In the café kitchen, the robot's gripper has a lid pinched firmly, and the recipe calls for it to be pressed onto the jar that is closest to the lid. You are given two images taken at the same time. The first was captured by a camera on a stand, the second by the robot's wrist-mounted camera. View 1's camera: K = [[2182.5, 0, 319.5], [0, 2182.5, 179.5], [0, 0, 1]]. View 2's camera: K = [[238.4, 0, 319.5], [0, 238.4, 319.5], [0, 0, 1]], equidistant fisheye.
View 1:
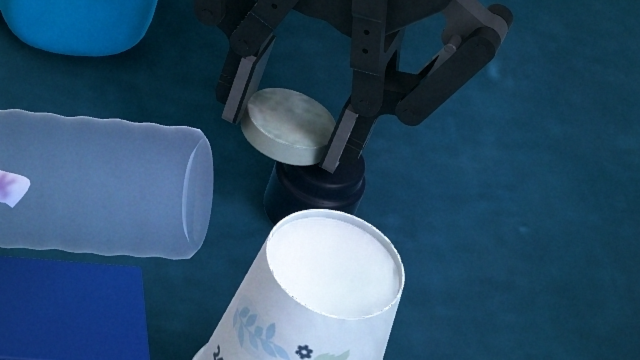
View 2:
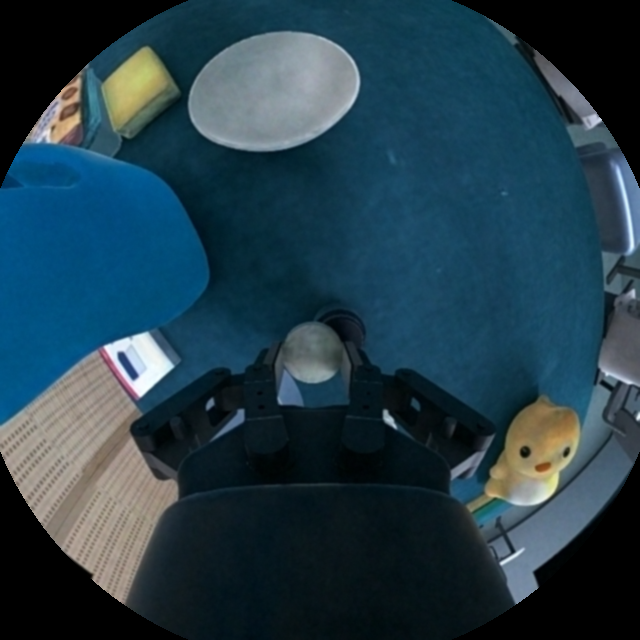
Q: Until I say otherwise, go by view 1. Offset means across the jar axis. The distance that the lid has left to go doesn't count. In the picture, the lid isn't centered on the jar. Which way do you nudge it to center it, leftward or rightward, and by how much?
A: Rightward, 20.1 mm
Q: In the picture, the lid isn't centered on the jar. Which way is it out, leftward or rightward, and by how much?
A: Leftward, 20.1 mm
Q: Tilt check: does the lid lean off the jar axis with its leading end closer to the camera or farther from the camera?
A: Closer
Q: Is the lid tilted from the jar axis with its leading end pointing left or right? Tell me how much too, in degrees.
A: 1.8 deg left
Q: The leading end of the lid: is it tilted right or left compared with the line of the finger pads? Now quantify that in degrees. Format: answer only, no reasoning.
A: 0.3 deg right
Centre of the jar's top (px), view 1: (327, 157)
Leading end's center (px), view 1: (285, 135)
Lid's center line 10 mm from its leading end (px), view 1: (292, 117)
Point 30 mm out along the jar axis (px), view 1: (346, 107)
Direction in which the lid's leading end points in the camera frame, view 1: [-0.32, 0.75, 0.58]
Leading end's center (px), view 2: (312, 350)
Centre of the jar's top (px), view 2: (340, 341)
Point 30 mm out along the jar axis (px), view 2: (345, 360)
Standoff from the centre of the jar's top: 5.1 mm
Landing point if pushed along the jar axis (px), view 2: (312, 347)
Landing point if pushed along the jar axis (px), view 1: (282, 143)
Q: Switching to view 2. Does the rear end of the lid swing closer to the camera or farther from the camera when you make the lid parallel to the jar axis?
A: Farther
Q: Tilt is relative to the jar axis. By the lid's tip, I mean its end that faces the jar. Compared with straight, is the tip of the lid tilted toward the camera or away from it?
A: The tip is tilted 8.3° away from the camera.
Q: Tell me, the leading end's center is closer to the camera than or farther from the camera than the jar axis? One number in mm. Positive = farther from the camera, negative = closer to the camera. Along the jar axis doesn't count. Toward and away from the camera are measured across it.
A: 2.4
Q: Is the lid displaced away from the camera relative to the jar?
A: Yes
